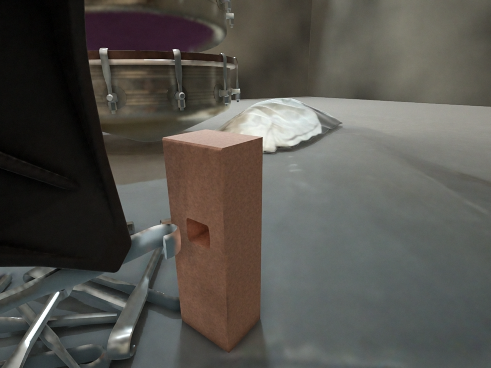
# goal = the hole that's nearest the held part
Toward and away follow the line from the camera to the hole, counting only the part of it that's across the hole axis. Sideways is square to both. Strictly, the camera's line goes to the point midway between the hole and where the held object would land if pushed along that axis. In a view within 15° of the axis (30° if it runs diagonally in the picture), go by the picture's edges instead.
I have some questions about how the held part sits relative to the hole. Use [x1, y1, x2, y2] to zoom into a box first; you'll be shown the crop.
[100, 160, 280, 340]
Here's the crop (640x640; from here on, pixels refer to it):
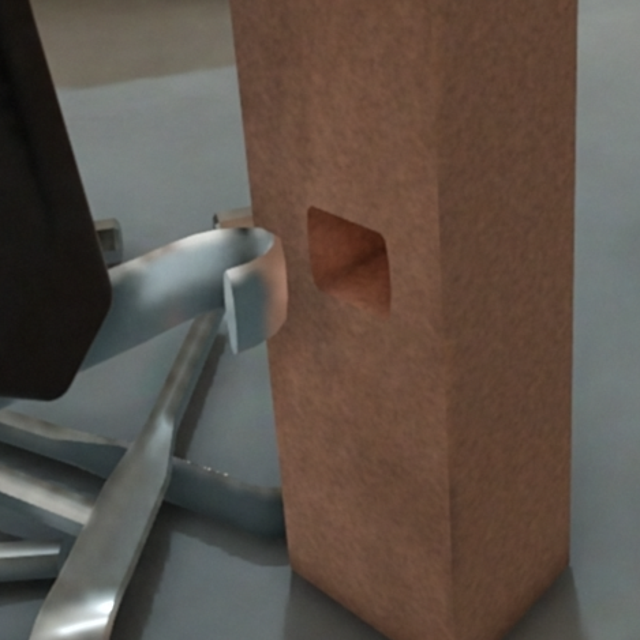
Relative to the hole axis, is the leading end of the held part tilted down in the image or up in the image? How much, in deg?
4 degrees down
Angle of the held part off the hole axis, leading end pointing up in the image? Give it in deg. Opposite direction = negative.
-4
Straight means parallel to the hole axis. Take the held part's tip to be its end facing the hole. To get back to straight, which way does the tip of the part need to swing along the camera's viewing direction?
Away from the camera
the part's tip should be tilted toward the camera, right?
no
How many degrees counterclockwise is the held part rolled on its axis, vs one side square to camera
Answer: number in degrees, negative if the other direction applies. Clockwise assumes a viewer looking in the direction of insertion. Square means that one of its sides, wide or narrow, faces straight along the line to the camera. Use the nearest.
-32
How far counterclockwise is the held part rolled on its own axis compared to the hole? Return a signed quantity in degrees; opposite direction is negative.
1
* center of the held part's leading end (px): (277, 268)
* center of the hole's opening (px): (348, 262)
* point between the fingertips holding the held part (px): (68, 327)
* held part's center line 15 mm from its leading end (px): (165, 317)
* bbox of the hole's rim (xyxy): [304, 202, 392, 324]
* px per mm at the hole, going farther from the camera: 4.7
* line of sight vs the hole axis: 55 degrees
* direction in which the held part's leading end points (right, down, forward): [0.66, -0.23, 0.72]
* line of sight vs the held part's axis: 60 degrees
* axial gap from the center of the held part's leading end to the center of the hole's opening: 9 mm
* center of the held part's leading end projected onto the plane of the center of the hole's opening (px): (335, 237)
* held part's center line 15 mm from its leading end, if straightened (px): (170, 324)
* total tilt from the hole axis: 4 degrees
